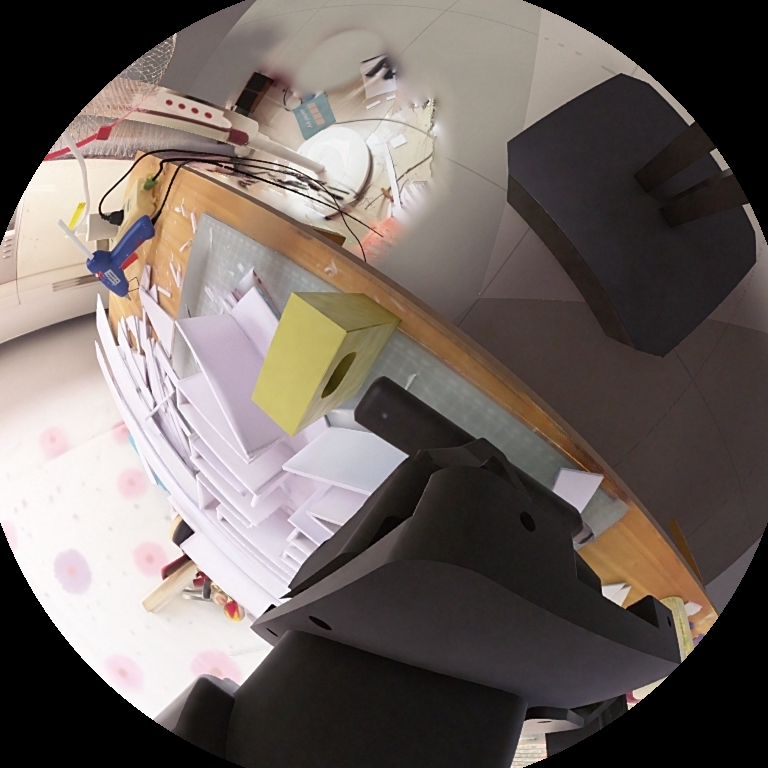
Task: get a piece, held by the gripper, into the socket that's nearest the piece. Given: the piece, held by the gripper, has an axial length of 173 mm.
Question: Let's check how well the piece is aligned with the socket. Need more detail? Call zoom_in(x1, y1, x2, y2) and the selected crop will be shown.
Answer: zoom_in(240, 300, 430, 490)
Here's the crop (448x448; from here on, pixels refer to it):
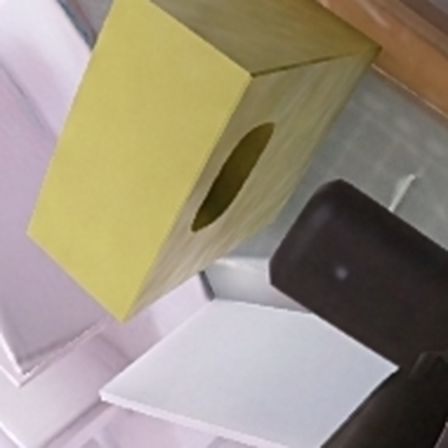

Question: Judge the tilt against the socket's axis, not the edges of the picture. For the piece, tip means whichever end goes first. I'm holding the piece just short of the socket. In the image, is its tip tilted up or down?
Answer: Down

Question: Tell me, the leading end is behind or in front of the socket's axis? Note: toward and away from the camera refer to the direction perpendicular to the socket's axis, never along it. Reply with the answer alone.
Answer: in front

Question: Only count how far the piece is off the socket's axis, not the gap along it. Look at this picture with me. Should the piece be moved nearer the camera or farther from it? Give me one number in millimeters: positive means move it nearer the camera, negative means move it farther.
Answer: -5.3 mm

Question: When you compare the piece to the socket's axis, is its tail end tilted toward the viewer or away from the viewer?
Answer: away

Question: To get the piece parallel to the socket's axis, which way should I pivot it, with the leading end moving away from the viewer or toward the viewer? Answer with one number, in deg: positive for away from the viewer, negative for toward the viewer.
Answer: +8
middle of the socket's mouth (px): [232, 177]
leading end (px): [293, 224]
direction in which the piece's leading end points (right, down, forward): [-0.83, -0.56, 0.00]
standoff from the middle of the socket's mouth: 16.3 mm
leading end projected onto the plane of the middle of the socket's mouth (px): [227, 172]
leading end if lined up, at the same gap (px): [296, 228]
